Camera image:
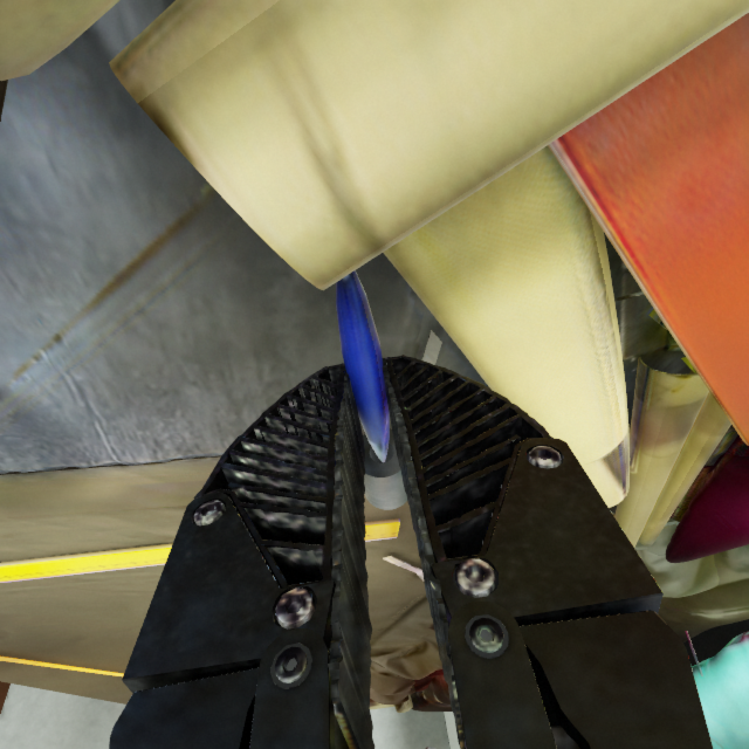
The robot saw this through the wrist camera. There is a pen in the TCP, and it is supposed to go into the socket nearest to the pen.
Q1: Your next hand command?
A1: Shift the pen 5.8 mm farther from the camera. Then push it straight in.
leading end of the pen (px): (383, 460)
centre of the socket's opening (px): (381, 451)
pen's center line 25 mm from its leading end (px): (376, 423)
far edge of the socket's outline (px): (379, 441)
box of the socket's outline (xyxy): [369, 440, 394, 463]
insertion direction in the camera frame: [0.10, 0.61, 0.78]
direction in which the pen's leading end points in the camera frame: [0.10, 0.60, 0.79]
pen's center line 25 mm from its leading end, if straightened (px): (376, 422)
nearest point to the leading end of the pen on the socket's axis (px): (380, 446)
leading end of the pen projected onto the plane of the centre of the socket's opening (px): (384, 466)
